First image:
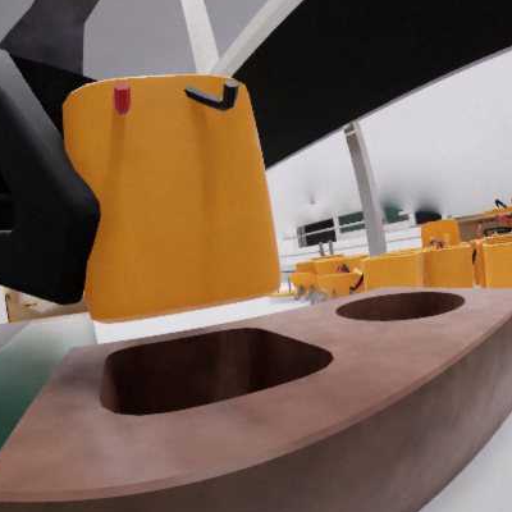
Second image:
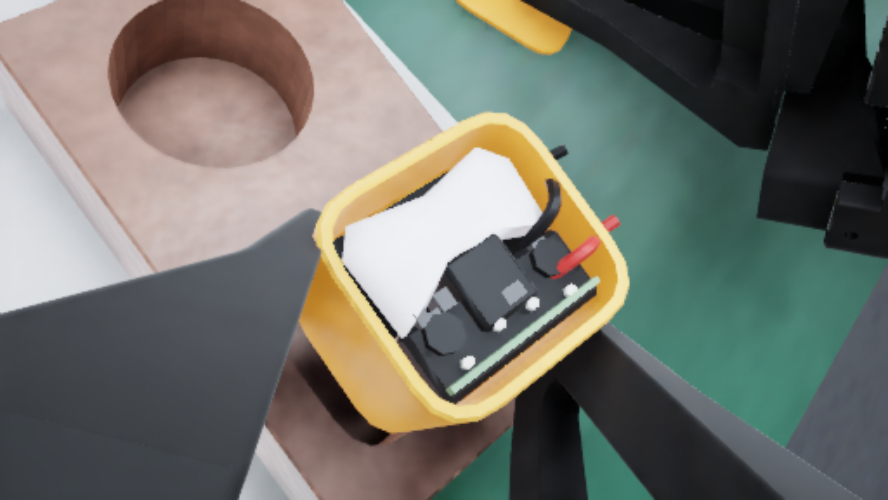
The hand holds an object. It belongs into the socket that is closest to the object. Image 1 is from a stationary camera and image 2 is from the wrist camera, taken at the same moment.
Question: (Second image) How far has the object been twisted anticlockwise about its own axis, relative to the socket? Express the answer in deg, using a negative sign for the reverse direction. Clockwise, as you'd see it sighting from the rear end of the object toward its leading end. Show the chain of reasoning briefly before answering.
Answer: Across its leading end, its midline runs from (357, 242) to (461, 390)
Matched to the socket, that would run from (355, 244) to (463, 388)
So it's rolled about 2° clockwise
So: -2
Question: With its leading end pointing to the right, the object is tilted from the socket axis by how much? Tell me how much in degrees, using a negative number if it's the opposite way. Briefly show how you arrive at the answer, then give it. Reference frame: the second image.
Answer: Leading end at (408, 316)
30 mm back along its center line: (471, 264)
If it were straight, that would be at (476, 256)
The difference has a component of 5.1 px to the left
At about 7.44 px/mm, that's 5.1 / 7.44 = 0.7 mm
Its rear end leans asin(0.7 / 30) = 1° that way, so its leading end points to the right
So: 1
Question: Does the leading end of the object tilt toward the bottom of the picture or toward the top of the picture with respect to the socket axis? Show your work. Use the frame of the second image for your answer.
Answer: Leading end at (408, 316)
30 mm back along its center line: (471, 264)
If it were straight, that would be at (476, 256)
The difference has a component of 8.3 px toward the bottom of the picture
At about 7.48 px/mm, that's 8.3 / 7.48 = 1.1 mm
Its rear end leans asin(1.1 / 30) = 2° that way, so its leading end points toward the top of the picture
So: up
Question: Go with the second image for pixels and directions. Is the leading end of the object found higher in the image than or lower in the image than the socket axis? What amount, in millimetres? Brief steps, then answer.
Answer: Leading end at (408, 316), socket at (391, 313)
Gap along the axis ≈ 9.6 mm
Pushed straight in, it lands at (393, 330)
Its miss has a component of 16.6 px toward the bottom of the picture
Scale that way ≈ 5.62 px/mm
Offset = 16.6 / 5.62 = 3.0 mm
So: lower, 3.0 mm
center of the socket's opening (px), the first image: (202, 357)
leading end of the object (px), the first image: (179, 305)
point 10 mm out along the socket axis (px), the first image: (195, 301)
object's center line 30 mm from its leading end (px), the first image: (155, 146)
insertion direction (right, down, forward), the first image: [0.14, 0.99, 0.01]
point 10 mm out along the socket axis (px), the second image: (408, 297)
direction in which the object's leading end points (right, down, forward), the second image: [-0.31, 0.30, 0.91]
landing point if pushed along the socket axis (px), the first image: (187, 357)
